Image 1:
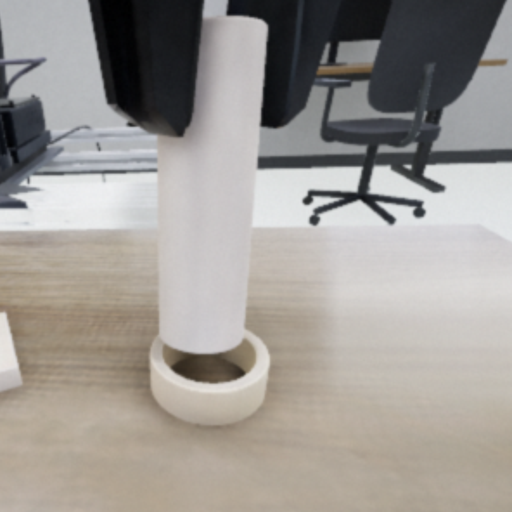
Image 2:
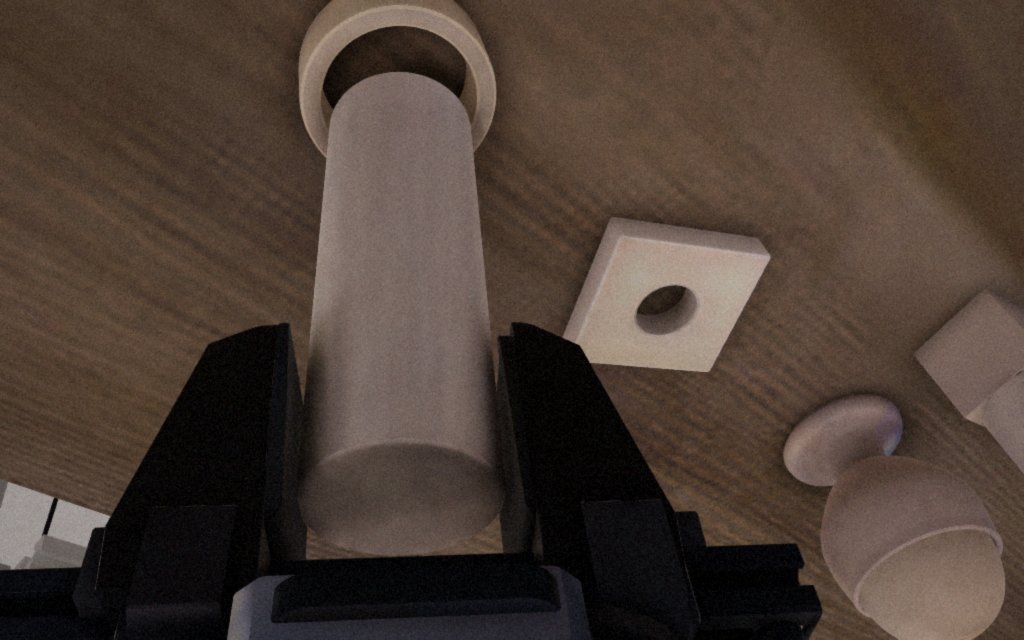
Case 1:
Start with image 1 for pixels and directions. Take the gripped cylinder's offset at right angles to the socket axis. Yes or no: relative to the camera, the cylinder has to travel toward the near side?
Yes
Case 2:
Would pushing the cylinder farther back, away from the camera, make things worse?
Yes
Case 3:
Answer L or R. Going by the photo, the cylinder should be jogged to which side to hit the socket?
R
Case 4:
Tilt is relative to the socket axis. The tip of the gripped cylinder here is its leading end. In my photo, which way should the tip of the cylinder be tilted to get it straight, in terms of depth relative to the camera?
Away from the camera
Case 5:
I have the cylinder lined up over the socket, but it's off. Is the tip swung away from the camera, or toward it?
Toward the camera.
